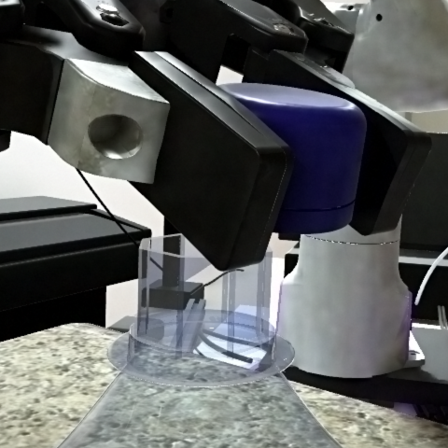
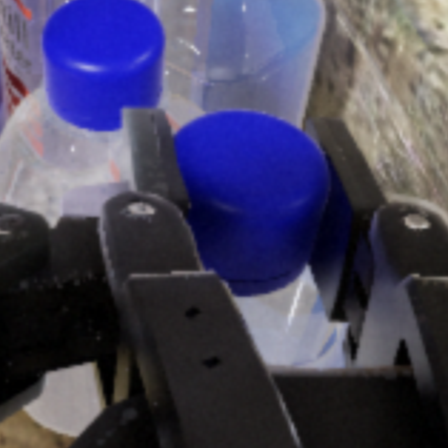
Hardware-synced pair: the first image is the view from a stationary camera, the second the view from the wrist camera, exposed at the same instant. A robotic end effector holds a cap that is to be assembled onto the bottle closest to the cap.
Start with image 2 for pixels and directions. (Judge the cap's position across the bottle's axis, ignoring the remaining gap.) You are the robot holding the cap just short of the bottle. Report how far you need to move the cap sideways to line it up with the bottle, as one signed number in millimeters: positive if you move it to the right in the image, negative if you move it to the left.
+13 mm
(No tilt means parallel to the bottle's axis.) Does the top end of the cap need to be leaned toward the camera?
Yes
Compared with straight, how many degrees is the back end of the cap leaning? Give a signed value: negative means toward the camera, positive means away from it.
+10°
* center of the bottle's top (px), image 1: (206, 244)
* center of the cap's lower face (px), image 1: (272, 207)
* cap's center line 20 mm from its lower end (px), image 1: (286, 97)
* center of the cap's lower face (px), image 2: (233, 237)
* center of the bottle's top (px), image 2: (293, 270)
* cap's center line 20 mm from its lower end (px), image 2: (250, 155)
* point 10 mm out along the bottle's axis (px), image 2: (303, 240)
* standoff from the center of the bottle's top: 6 mm
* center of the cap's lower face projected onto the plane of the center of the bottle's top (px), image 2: (229, 256)
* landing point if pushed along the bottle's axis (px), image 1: (270, 241)
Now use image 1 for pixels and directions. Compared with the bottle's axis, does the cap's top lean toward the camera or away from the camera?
toward
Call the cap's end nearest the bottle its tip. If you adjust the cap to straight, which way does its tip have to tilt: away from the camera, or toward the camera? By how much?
Toward the camera, 9 degrees
